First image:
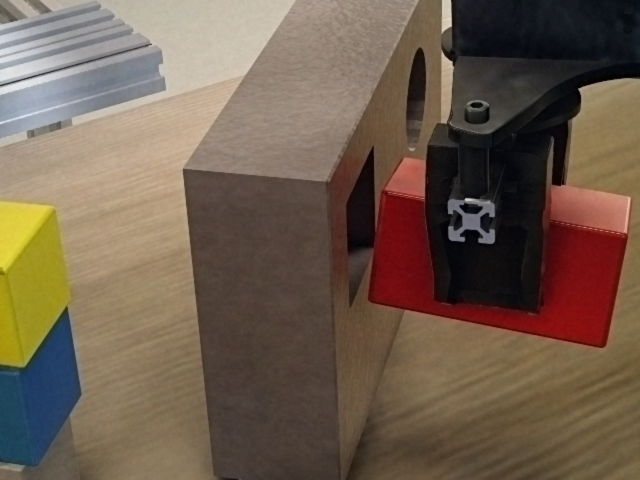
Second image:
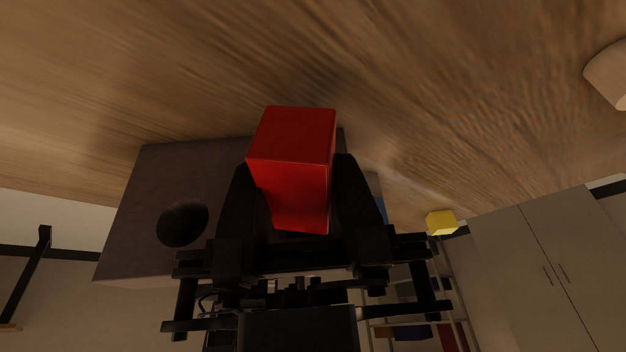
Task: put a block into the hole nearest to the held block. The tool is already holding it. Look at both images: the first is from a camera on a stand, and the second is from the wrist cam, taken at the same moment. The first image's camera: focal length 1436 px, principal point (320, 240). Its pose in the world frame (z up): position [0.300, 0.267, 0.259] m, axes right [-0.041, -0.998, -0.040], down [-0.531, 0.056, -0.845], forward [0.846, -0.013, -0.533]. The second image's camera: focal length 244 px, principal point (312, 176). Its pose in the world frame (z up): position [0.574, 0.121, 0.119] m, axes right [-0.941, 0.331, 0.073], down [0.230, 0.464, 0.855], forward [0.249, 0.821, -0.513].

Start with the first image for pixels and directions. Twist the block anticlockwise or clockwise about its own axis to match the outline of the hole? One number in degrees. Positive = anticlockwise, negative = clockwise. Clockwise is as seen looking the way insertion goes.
12.1
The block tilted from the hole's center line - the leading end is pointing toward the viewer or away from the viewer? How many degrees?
Toward, 2.5°
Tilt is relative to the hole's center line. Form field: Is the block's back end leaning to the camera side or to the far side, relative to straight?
The back end leans 2.5° to the far side.
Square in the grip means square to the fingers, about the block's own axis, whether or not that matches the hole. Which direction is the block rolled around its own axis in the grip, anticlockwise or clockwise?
Clockwise
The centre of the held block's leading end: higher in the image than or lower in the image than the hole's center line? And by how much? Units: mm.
Higher, 0.3 mm
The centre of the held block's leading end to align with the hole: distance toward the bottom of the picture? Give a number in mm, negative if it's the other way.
0.3
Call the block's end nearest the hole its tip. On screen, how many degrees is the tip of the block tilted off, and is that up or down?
5.0°, up
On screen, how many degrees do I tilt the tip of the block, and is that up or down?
5.0°, down
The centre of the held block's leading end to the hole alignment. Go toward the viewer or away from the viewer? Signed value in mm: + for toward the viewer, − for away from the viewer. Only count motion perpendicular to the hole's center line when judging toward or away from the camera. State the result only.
-0.5
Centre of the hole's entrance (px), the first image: (361, 226)
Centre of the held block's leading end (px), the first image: (383, 227)
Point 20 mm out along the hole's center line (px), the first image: (437, 233)
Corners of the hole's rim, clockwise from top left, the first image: (373, 143), (375, 246), (349, 310), (346, 204)
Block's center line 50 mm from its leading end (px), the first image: (575, 263)
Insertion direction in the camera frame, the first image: [-0.97, -0.10, 0.23]
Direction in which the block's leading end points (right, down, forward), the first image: [-0.97, -0.18, 0.18]
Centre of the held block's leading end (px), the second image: (305, 208)
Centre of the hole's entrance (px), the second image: (305, 211)
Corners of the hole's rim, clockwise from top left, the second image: (279, 190), (328, 186), (334, 234), (279, 239)
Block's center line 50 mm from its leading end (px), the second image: (296, 150)
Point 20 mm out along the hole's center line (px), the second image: (302, 197)
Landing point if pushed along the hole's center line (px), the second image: (305, 212)
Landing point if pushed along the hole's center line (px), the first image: (361, 225)
